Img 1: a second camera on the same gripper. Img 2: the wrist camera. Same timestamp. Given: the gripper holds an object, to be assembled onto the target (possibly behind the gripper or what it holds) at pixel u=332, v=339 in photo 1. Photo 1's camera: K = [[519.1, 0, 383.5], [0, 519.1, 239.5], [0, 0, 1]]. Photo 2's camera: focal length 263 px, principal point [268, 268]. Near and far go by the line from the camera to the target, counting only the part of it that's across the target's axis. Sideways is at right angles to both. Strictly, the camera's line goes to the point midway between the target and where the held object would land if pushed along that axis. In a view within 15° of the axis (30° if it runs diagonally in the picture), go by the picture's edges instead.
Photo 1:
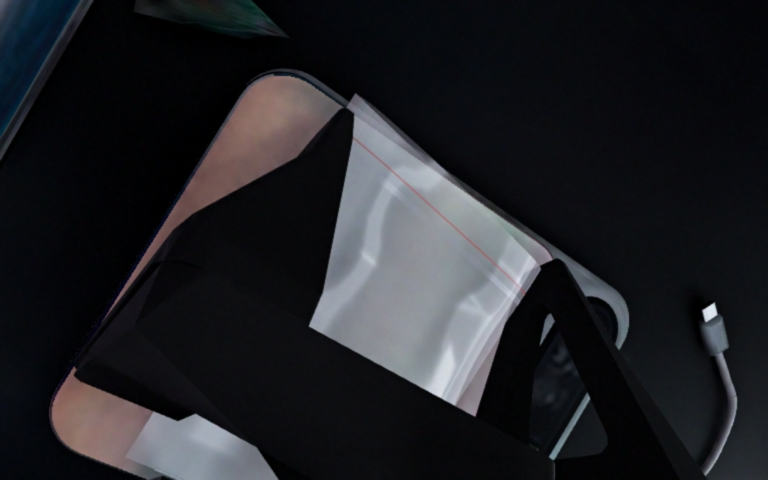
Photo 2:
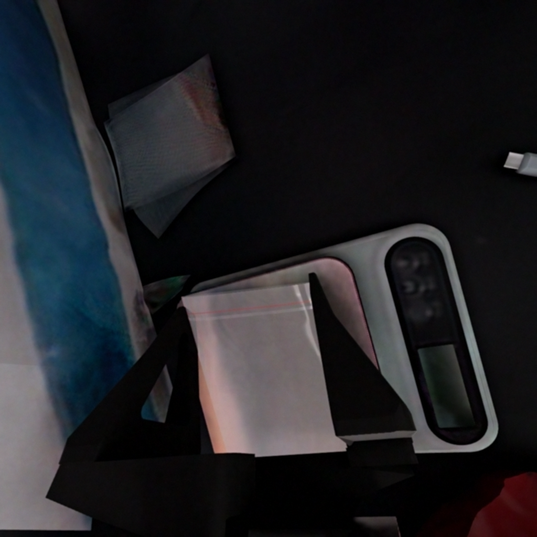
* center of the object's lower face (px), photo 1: [356, 345]
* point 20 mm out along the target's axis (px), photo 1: [345, 361]
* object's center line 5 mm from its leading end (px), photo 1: [361, 352]
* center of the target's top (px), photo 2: [274, 374]
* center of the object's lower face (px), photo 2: [268, 378]
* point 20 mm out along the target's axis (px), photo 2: [264, 390]
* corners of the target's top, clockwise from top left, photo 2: [170, 297], [347, 250], [407, 471], [217, 471]
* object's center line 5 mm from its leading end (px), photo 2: [266, 383]
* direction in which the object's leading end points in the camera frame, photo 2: [0.23, -0.11, 0.97]
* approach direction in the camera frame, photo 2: [0.31, -0.09, 0.95]
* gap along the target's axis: 15.6 mm
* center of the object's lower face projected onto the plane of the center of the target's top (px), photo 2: [275, 366]
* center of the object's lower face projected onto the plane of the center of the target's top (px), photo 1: [346, 329]
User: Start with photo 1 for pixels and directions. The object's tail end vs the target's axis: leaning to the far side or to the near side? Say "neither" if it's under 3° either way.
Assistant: far side
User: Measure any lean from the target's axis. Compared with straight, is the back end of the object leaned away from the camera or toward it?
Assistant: Away from the camera
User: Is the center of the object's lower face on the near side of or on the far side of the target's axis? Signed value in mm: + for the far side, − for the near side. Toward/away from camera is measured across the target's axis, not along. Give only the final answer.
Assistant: -0.4
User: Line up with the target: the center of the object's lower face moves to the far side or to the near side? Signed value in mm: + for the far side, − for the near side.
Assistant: +0.4
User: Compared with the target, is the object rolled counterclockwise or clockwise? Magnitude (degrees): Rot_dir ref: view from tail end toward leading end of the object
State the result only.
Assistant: clockwise, 1°
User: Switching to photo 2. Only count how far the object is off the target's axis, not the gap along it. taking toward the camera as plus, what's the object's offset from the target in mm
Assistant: +4.9 mm
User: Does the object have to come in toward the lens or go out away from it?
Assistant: out
